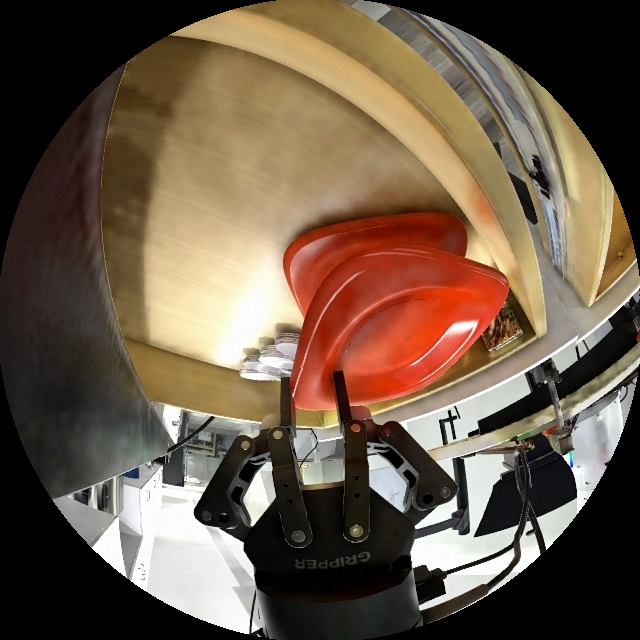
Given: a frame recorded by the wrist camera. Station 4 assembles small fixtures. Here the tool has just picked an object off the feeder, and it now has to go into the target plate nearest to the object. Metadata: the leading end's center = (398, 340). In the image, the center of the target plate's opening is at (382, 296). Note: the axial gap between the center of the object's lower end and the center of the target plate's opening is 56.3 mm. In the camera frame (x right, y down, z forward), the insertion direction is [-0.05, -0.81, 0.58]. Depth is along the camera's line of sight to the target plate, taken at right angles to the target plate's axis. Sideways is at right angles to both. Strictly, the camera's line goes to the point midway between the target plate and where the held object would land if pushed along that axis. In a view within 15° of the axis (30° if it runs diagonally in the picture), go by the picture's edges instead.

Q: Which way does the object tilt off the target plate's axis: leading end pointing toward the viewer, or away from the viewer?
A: away
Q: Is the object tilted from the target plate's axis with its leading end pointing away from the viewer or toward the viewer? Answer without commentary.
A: away
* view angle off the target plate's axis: 51°
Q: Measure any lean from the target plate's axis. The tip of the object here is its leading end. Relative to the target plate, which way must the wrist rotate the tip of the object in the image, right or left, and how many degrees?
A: Right, 11 degrees
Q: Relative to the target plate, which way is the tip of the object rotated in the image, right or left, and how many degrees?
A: Left, 11 degrees
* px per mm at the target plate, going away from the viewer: 0.7
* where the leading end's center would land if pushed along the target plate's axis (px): (381, 283)
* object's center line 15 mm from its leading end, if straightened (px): (403, 359)
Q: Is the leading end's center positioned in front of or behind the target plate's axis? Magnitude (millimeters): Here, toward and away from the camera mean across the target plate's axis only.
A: in front, 17.9 mm
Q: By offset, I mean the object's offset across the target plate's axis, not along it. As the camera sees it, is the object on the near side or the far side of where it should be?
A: the near side
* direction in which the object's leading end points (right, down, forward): [-0.22, -0.72, 0.66]
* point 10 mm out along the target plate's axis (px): (385, 305)
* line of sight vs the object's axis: 61°
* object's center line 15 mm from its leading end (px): (407, 357)
